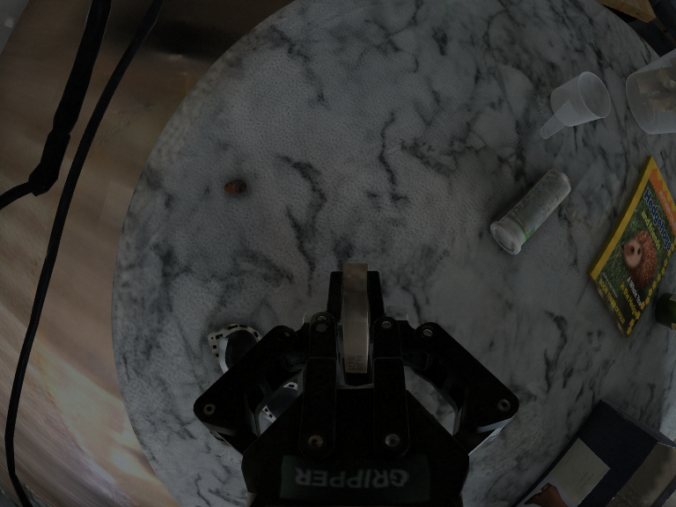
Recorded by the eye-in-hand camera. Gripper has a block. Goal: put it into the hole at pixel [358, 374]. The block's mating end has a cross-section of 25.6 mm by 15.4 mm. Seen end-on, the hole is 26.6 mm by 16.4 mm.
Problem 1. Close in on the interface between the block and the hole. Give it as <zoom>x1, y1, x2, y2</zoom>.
<zoom>260, 240, 450, 430</zoom>
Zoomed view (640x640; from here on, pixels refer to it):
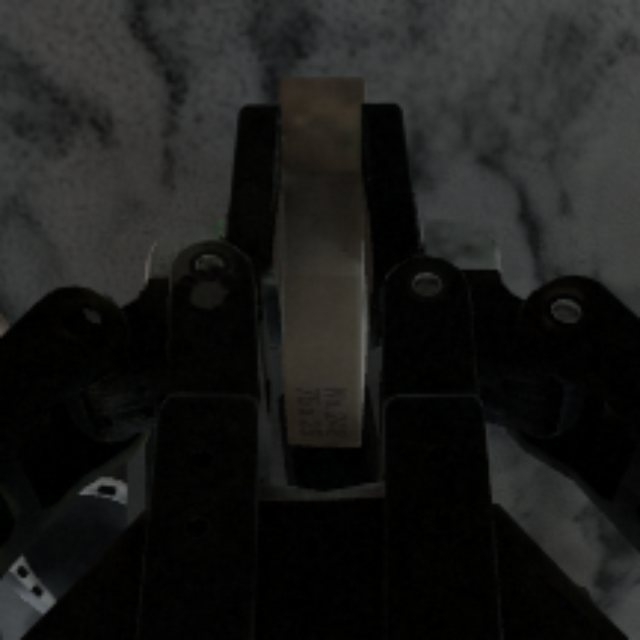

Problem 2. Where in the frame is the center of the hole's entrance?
(331, 450)

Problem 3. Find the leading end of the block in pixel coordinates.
(328, 399)

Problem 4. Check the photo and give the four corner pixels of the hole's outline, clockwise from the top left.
(286, 404), (361, 395), (380, 499), (298, 509)

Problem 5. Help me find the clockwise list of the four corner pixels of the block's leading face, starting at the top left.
(297, 353), (366, 353), (361, 449), (287, 448)

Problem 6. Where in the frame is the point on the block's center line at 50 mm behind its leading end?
(313, 233)

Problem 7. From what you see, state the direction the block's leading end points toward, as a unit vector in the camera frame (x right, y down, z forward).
[0.09, 0.82, 0.56]

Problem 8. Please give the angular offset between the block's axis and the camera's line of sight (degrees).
36.3 degrees

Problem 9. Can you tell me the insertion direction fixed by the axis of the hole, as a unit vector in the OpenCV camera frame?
[0.08, 0.81, 0.58]

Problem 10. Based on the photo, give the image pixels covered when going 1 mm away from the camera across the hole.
4.0

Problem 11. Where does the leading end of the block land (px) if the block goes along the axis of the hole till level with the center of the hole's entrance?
(329, 409)

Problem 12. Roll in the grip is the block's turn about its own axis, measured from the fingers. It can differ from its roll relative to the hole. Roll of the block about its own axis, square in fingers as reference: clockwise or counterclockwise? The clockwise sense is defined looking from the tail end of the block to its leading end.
clockwise

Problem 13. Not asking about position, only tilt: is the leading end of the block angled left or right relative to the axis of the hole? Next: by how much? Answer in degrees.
right, 0.5 degrees

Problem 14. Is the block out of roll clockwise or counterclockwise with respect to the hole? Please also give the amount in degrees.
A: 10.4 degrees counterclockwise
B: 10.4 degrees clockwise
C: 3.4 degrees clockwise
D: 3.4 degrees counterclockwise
B

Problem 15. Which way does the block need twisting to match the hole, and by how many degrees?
Counterclockwise, 10.4°

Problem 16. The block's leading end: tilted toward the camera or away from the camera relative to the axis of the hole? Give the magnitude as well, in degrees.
toward, 1.2 degrees

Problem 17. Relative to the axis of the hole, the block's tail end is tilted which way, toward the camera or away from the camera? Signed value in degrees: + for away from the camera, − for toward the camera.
1.2

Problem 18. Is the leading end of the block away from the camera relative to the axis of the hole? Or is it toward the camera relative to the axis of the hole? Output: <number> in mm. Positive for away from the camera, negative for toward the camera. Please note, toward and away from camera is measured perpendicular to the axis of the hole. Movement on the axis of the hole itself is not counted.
10.7

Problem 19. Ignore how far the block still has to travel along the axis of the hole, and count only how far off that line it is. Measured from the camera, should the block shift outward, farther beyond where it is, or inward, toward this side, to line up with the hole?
Inward

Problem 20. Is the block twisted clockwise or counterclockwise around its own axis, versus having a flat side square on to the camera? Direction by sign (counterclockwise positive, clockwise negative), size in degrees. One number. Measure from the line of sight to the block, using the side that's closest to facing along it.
-7.4
